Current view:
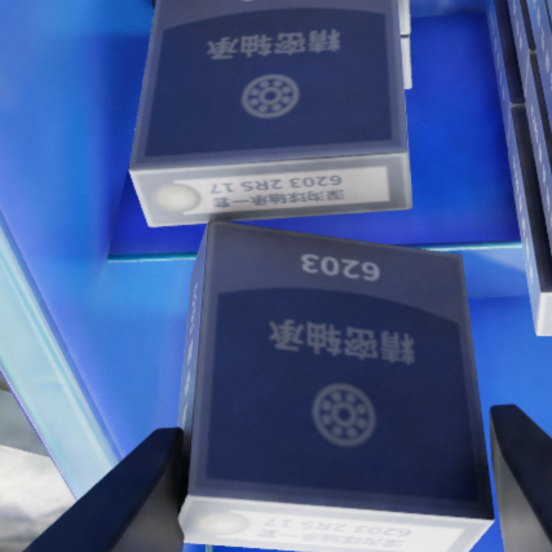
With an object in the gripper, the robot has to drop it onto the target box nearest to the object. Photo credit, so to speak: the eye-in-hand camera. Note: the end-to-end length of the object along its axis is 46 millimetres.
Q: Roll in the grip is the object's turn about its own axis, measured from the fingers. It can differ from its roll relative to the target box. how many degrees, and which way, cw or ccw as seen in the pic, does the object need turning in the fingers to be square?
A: 20° ccw
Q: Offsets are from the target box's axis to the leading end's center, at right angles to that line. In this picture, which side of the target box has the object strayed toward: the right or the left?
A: It has strayed toward the right.
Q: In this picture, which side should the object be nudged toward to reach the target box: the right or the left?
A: It should be nudged toward the left.
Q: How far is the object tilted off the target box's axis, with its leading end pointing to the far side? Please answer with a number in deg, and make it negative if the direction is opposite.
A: 1
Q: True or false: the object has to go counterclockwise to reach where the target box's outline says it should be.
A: True.
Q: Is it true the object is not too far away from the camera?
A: Yes
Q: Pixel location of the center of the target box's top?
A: (302, 72)
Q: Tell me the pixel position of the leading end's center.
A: (327, 262)
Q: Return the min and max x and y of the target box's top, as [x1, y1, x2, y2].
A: [186, 36, 413, 105]
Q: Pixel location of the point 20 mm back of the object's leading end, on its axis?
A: (328, 368)
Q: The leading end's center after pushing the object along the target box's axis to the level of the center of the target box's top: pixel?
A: (326, 65)
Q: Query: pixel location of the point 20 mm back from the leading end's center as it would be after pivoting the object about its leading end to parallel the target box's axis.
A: (327, 369)
